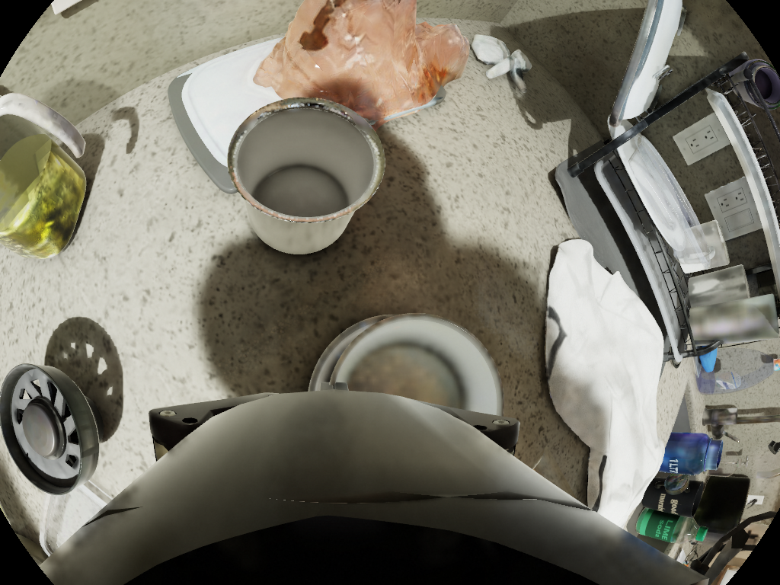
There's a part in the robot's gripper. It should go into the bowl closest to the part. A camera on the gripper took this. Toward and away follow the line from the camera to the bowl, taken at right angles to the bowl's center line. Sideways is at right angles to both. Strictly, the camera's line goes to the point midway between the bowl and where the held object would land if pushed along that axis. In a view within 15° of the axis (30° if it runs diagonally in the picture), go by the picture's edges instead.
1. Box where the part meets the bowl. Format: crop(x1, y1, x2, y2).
crop(250, 240, 540, 530)
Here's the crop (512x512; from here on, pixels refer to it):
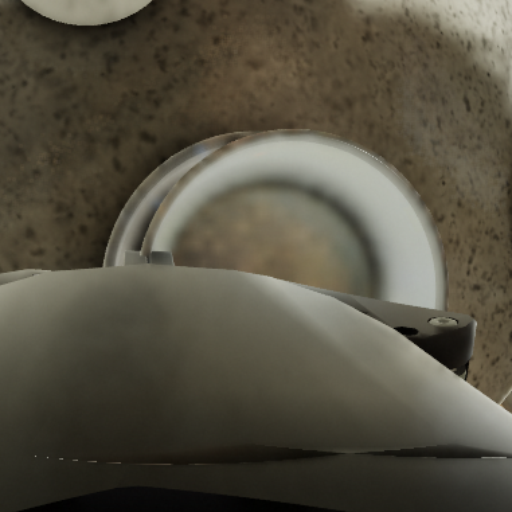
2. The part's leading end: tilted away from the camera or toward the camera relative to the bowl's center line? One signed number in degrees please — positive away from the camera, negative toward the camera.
8
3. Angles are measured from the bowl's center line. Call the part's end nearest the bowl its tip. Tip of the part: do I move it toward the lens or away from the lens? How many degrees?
Toward the lens, 8°
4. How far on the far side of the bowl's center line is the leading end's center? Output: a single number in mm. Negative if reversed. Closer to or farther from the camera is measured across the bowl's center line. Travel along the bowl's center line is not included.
-0.4
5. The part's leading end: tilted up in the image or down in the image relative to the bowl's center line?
Down
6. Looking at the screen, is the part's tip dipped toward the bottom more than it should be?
Yes
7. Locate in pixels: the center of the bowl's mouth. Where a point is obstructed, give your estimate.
(262, 286)
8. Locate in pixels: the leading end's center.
(272, 290)
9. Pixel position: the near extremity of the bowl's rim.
(121, 230)
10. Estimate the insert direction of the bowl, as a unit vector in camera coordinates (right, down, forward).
[-0.32, 0.20, 0.92]
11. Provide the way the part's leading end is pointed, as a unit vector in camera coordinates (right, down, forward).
[-0.24, 0.34, 0.91]
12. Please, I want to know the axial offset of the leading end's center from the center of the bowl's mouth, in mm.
11.8
